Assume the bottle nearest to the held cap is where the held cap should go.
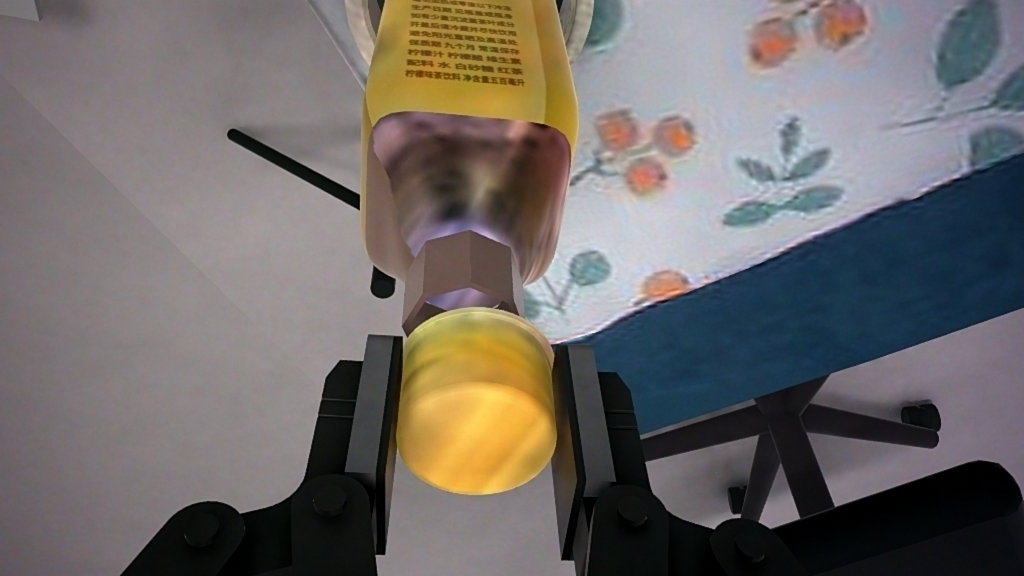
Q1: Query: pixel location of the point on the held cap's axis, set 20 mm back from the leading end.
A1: (477, 438)
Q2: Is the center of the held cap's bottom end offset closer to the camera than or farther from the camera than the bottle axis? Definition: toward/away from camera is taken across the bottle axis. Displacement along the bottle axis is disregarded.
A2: farther
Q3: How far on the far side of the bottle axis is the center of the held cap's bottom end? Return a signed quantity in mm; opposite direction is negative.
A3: 1.9
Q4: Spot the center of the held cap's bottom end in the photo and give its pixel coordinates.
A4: (477, 366)
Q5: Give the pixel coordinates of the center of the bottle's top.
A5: (464, 330)
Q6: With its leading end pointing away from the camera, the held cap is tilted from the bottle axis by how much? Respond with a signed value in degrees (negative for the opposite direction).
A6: 1
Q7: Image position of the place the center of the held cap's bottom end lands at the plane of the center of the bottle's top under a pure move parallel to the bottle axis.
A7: (476, 336)
